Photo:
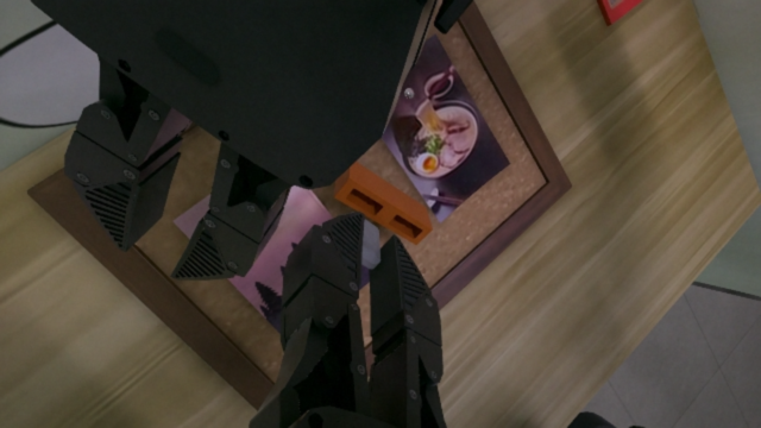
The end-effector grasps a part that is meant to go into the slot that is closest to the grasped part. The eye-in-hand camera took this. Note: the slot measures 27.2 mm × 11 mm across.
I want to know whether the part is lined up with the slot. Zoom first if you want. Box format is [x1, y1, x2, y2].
[300, 160, 440, 300]
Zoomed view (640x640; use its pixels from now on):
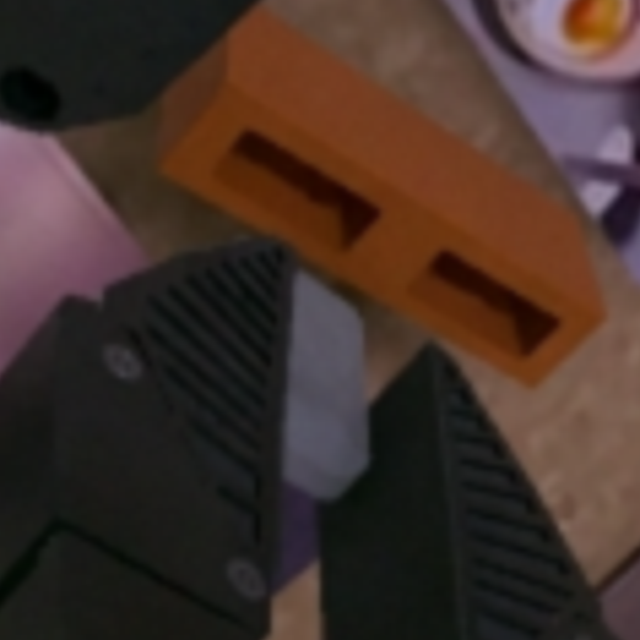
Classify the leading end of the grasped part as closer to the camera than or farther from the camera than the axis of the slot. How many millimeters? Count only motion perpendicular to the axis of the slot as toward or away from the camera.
Farther, 12.1 mm
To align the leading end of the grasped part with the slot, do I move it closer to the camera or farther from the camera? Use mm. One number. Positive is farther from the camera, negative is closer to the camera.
-12.1
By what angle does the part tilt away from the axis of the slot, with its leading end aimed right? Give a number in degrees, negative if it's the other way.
0
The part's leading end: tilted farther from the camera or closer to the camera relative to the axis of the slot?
Farther
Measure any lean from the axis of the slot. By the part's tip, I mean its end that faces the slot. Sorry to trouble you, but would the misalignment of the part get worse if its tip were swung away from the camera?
Yes
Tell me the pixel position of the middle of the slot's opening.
[296, 193]
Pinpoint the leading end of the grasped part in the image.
[284, 289]
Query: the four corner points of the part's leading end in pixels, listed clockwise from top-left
[242, 228], [359, 308], [323, 347], [206, 270]
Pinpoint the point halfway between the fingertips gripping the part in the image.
[306, 362]
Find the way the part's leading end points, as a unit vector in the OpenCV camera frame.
[-0.07, -0.48, 0.87]
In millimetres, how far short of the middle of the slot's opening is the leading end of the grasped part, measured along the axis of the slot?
9.2 mm
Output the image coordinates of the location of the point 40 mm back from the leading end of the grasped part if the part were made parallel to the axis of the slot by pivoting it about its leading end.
[288, 465]
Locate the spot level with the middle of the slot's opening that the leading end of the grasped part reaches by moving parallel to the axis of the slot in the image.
[283, 255]
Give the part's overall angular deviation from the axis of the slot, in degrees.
7°
